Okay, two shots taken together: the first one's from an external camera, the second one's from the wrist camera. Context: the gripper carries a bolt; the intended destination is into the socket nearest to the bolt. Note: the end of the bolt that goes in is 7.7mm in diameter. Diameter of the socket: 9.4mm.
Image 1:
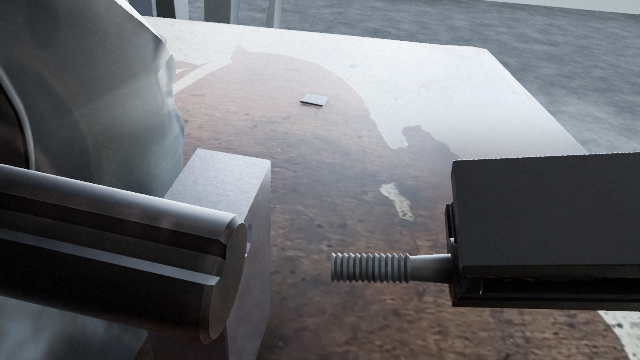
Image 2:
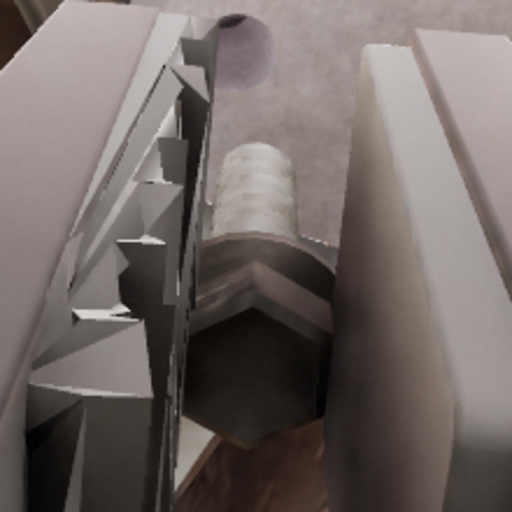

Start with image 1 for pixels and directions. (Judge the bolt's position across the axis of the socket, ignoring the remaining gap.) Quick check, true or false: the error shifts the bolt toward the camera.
True

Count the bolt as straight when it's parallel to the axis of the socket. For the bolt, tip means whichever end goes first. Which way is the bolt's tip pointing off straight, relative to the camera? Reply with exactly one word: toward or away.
away

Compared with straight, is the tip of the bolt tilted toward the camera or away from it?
The tip is tilted 4° away from the camera.

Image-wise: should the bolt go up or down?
Up

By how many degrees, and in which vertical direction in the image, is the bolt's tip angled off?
10° down

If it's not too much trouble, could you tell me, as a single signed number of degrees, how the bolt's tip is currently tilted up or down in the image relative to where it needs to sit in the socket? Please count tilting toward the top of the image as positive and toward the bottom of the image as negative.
-10°

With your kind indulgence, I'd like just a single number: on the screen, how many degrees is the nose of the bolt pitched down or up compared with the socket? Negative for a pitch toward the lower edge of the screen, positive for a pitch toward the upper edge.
-10°
